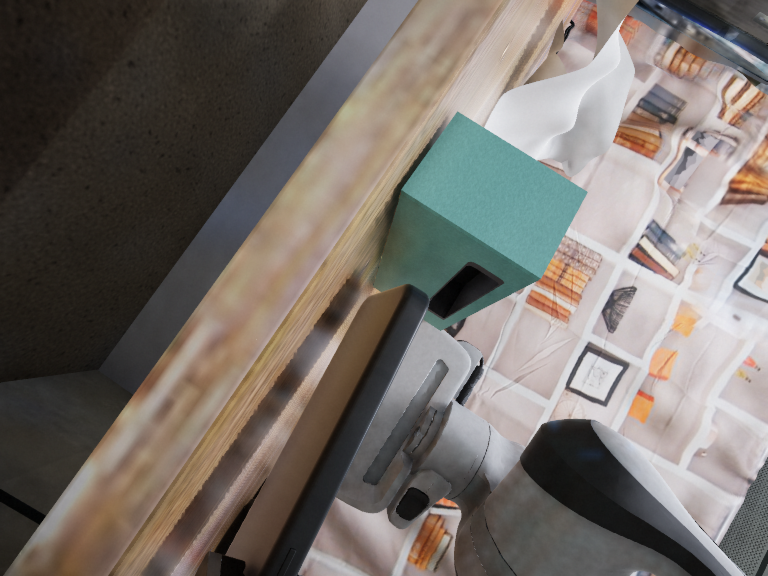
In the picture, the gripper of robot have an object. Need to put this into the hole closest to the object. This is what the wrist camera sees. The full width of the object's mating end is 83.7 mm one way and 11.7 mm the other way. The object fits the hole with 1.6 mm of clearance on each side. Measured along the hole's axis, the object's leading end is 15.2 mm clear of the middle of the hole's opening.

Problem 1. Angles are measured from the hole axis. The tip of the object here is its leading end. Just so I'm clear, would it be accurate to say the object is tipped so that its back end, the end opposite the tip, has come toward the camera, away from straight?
No
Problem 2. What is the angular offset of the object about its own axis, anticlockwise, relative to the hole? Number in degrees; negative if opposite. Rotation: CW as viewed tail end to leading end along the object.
-13
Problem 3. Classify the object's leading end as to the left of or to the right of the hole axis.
left
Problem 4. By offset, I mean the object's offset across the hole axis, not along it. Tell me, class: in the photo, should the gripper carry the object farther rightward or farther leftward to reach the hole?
It should carry it farther rightward.
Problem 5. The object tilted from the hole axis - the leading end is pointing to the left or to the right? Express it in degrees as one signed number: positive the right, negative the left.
-5
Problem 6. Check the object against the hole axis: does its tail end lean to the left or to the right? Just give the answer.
right
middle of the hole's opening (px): [453, 297]
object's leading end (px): [394, 294]
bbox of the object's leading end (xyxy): [368, 280, 431, 303]
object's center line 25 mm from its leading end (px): [371, 337]
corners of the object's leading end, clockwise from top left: [368, 294], [410, 280], [431, 293], [383, 303]
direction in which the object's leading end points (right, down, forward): [0.46, -0.86, 0.23]
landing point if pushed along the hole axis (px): [409, 271]
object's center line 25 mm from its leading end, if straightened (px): [367, 334]
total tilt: 6°
